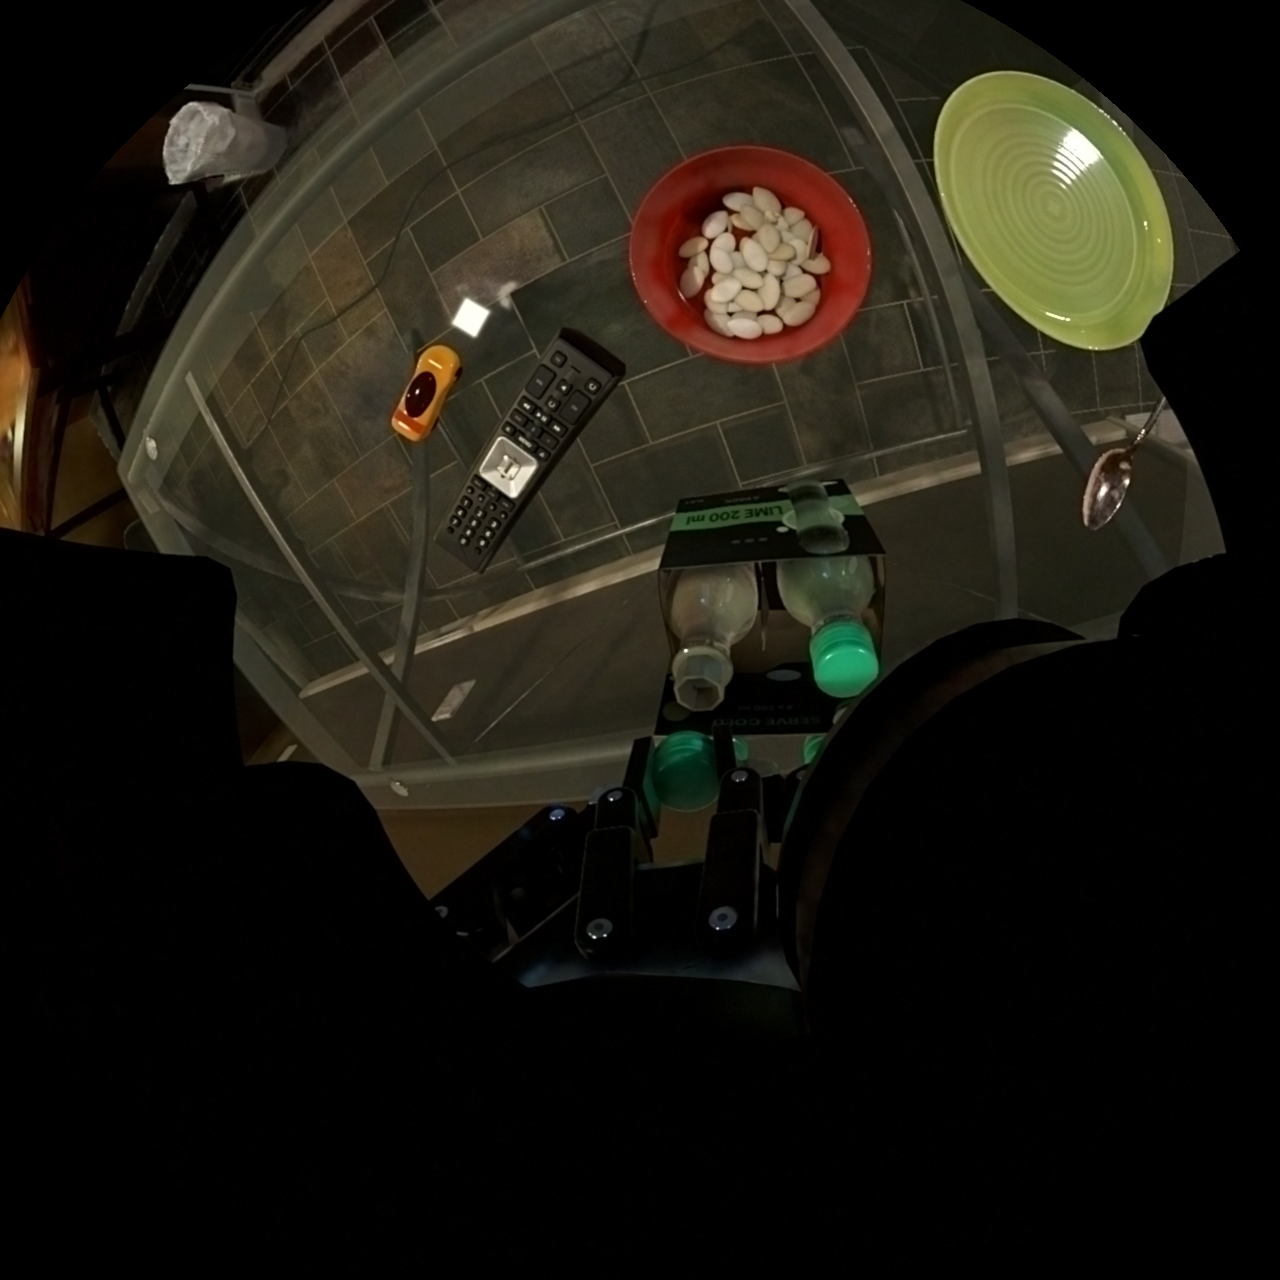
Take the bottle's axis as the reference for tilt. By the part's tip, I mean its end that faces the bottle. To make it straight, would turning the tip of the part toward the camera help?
Yes
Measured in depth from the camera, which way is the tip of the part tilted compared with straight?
Away from the camera
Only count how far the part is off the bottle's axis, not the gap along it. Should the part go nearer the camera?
Yes
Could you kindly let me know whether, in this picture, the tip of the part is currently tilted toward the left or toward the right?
The tip is tilted toward the left.
